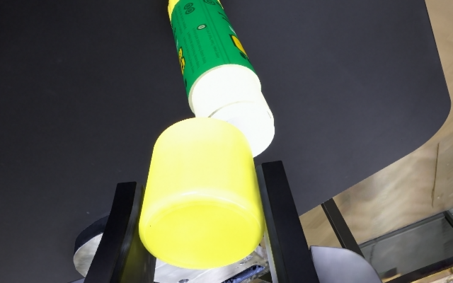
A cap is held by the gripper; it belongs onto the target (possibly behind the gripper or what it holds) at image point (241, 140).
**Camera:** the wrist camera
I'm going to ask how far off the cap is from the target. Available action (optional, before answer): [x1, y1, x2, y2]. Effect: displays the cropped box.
[40, 0, 320, 280]
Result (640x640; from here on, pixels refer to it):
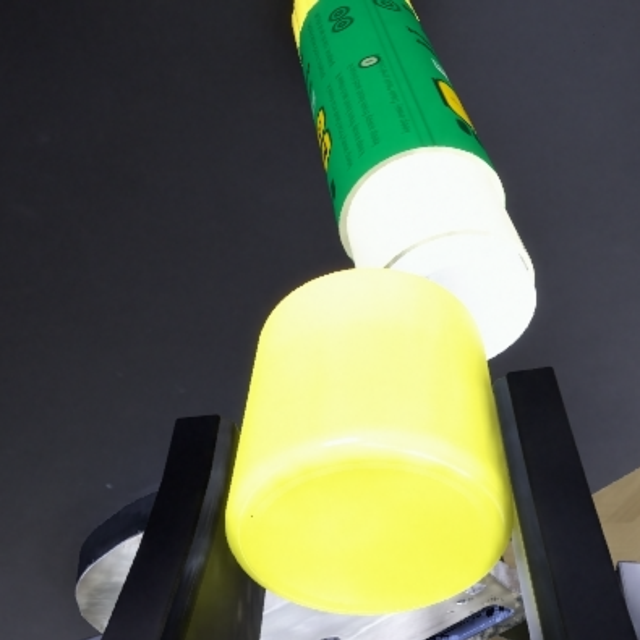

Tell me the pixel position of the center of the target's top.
[459, 320]

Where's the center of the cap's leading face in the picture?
[372, 361]

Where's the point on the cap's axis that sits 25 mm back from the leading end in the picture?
[371, 510]

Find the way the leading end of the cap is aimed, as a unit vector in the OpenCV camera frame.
[-0.06, -0.61, 0.79]

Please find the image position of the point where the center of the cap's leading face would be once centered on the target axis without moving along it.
[473, 359]

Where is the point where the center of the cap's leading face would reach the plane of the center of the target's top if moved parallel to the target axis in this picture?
[363, 320]

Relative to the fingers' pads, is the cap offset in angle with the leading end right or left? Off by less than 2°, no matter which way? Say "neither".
neither

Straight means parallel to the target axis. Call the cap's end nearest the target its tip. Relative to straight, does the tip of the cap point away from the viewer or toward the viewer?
away

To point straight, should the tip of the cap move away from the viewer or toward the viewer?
toward

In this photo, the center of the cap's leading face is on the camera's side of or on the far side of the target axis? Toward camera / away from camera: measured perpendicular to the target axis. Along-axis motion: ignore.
Camera's side

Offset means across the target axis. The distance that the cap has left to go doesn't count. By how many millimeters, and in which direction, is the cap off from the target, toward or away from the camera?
6.1 mm toward the camera

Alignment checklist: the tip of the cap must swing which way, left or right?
left

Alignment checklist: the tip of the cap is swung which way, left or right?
right
